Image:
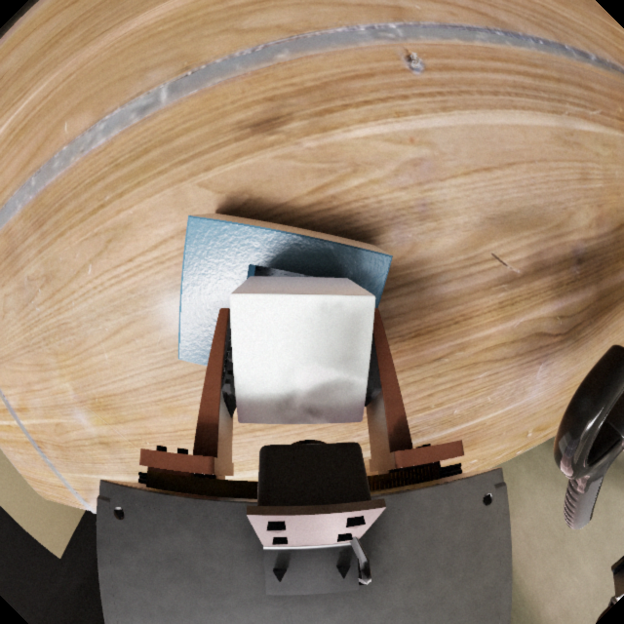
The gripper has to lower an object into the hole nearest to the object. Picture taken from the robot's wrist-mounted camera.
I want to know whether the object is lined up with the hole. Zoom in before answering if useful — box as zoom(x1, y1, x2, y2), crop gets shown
zoom(190, 240, 450, 500)
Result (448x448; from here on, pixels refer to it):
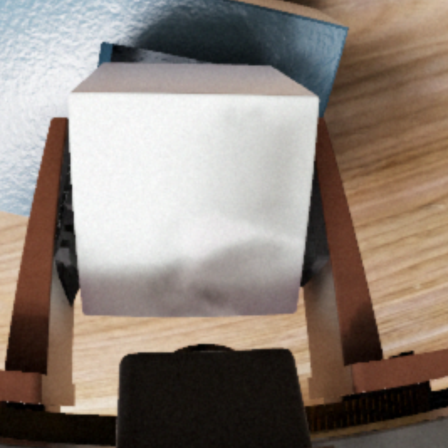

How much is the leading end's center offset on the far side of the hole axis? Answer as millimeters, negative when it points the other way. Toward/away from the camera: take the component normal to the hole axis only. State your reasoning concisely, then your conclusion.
Leading end at (185, 149), hole at (171, 142)
Gap along the axis ≈ 8.0 mm
Pushed straight in, it lands at (186, 139)
Its miss has a component of 3.9 px toward the camera
Scale that way ≈ 2.82 px/mm
Offset = 3.9 / 2.82 = 1.4 mm
Final answer: -1.4

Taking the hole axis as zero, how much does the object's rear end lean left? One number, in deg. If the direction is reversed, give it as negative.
-2

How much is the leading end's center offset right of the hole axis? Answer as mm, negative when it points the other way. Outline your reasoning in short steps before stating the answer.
Leading end at (185, 149), hole at (171, 142)
Gap along the axis ≈ 8.0 mm
Pushed straight in, it lands at (186, 139)
Its miss has a component of 14.6 px right
Scale that way ≈ 3.05 px/mm
Offset = 14.6 / 3.05 = 4.8 mm
Final answer: 4.8

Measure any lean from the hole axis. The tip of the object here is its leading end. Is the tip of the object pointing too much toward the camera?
No

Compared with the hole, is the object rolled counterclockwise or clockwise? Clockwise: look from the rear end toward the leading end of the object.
counterclockwise

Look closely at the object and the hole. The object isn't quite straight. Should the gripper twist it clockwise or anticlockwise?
clockwise

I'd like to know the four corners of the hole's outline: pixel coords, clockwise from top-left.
(101, 41), (274, 76), (233, 229), (79, 201)

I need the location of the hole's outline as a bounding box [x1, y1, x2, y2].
[79, 41, 274, 229]

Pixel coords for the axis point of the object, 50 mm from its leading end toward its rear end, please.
(192, 214)

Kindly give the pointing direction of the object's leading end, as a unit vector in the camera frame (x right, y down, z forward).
[-0.08, -0.24, 0.97]

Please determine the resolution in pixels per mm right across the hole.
3.0

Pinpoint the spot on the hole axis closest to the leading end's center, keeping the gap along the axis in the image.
(169, 152)

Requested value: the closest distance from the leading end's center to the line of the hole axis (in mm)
5.0 mm
